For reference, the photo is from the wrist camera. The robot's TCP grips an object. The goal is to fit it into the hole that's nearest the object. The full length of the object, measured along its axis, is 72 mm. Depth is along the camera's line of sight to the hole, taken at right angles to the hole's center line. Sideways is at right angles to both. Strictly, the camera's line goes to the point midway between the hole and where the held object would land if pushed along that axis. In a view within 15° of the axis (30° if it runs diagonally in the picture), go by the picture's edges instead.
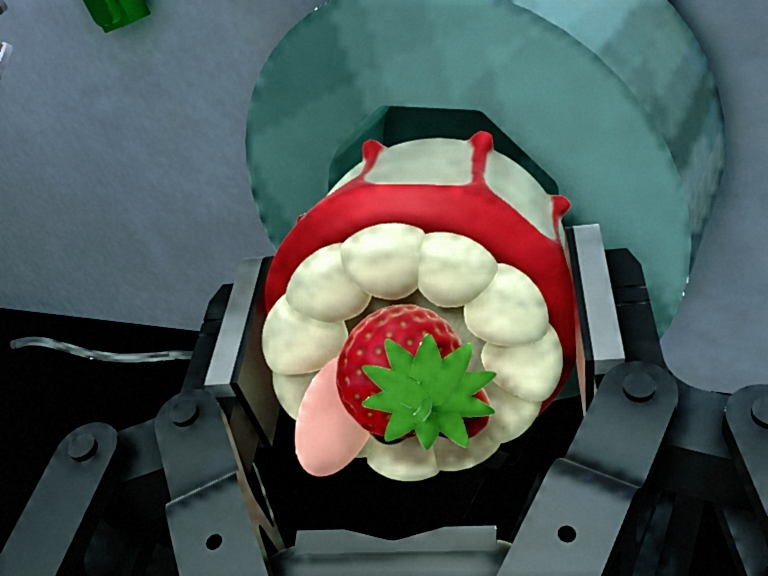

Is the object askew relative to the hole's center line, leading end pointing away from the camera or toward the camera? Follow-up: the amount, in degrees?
19° away
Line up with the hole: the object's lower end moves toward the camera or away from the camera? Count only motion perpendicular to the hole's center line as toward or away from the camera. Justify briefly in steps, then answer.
Leading end at (433, 268), hole at (439, 227)
Gap along the axis ≈ 20.5 mm
Pushed straight in, it lands at (466, 224)
Its miss has a component of 18.1 px toward the camera
Scale that way ≈ 2.91 px/mm
Offset = 18.1 / 2.91 = 6.2 mm
Answer: Away
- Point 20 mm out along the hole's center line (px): (406, 268)
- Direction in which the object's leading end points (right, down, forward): [0.14, -0.48, 0.87]
